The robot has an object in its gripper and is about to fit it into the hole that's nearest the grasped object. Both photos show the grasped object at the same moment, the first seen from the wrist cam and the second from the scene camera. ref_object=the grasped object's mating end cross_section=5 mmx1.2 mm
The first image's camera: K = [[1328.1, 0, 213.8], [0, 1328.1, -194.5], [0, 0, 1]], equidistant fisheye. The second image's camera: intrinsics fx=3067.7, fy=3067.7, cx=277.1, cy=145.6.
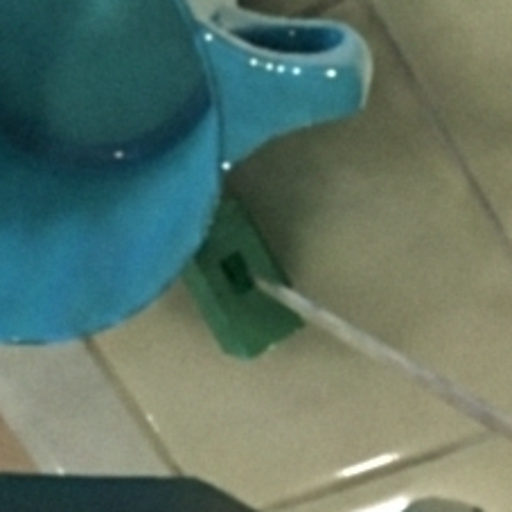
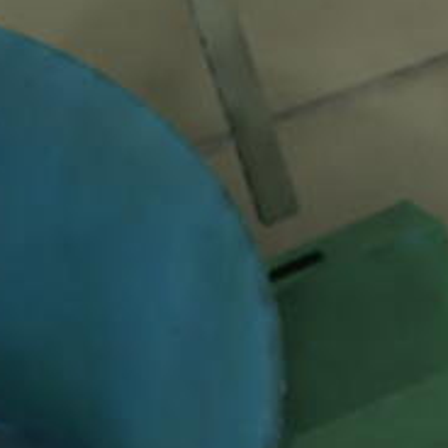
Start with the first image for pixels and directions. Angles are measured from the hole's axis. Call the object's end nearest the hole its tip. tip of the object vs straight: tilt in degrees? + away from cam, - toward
+5°
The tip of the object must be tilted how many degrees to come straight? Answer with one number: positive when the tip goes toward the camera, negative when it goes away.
+5°
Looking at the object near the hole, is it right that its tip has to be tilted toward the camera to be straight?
Yes
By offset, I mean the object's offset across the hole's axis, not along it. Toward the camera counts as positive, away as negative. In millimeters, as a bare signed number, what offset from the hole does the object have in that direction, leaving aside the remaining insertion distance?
-1.7
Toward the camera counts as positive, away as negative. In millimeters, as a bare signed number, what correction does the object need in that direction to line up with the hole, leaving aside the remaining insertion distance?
1.7
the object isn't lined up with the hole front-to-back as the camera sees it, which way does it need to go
forward, toward the camera
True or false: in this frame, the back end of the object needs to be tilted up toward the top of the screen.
True
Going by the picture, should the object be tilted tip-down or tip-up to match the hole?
tip-down
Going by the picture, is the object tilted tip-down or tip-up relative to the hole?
tip-up
